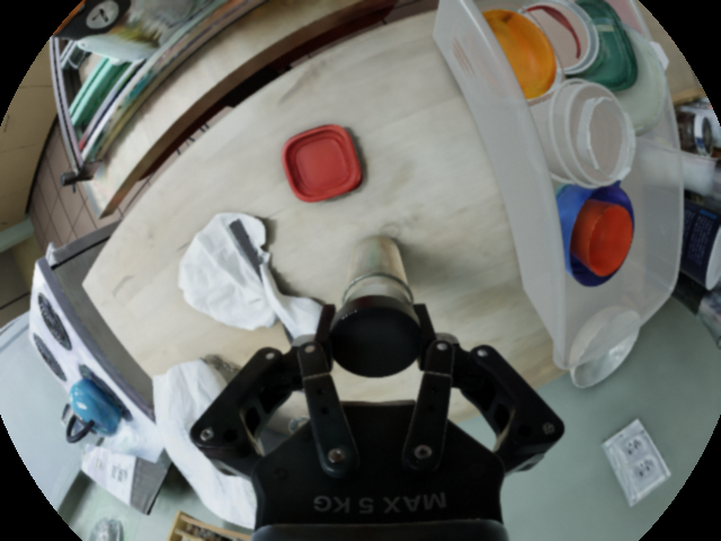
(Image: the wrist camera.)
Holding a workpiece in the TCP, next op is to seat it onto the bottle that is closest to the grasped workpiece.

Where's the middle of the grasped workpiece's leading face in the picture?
(375, 333)

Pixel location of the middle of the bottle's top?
(377, 314)

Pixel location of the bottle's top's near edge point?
(376, 283)

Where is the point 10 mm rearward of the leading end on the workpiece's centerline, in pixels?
(375, 345)

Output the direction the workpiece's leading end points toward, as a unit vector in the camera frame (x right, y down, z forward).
[0.03, -0.42, 0.91]

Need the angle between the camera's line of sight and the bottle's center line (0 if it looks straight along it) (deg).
33.8°

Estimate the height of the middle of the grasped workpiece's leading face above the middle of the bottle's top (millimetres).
28.0 mm

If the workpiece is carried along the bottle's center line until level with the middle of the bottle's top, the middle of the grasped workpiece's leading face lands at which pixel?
(375, 306)

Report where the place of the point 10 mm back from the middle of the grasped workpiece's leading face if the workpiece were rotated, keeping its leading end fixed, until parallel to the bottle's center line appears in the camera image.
(375, 344)

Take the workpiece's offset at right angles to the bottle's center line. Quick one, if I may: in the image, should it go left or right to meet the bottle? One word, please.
right

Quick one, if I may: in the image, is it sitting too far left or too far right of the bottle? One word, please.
left

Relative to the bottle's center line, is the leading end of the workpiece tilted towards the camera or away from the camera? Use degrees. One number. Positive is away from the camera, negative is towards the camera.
-0.4

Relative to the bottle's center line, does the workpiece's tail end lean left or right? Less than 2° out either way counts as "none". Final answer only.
none

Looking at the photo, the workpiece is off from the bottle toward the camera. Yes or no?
Yes

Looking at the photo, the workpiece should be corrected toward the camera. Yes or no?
No

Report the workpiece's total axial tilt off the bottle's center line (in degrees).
0.6°
